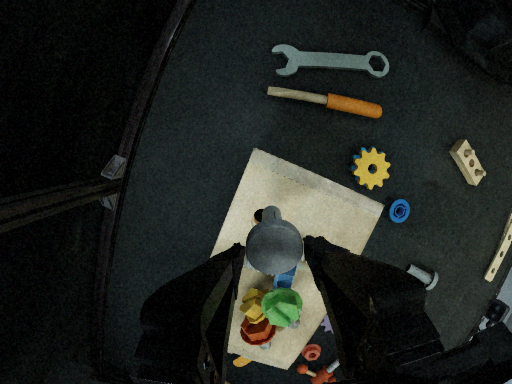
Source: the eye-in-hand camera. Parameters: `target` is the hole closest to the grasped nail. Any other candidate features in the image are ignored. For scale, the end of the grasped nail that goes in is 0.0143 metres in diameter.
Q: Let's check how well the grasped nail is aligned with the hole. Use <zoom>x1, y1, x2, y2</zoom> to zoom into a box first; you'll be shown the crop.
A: <zoom>230, 160, 330, 260</zoom>
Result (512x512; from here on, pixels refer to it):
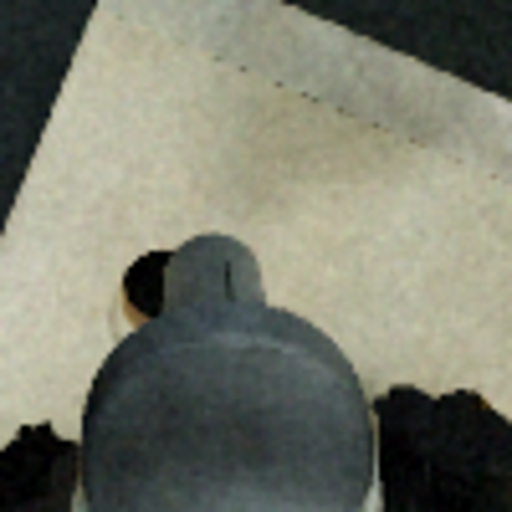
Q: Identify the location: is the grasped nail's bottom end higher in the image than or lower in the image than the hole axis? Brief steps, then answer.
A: Leading end at (212, 276), hole at (166, 295)
Gap along the axis ≈ 23.0 mm
Pushed straight in, it lands at (209, 243)
Its miss has a component of 51.9 px up in the image
Scale that way ≈ 5.98 px/mm
Offset = 51.9 / 5.98 = 8.7 mm
Answer: Higher
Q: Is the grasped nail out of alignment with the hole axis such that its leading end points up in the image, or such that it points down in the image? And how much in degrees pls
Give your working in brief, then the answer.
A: Leading end at (212, 276)
50 mm back along its center line: (226, 450)
If it were straight, that would be at (223, 383)
The difference has a component of 68.2 px down in the image
At about 8.51 px/mm, that's 68.2 / 8.51 = 8.0 mm
Its rear end leans asin(8.0 / 50) = 9° that way, so its leading end points up in the image
Answer: 9 degrees up
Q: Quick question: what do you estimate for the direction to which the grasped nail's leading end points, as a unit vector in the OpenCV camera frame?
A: [0.02, -0.31, 0.95]
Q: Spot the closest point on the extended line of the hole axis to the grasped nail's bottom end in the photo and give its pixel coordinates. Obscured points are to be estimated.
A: (164, 333)
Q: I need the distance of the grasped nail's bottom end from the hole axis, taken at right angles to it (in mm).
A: 11.1
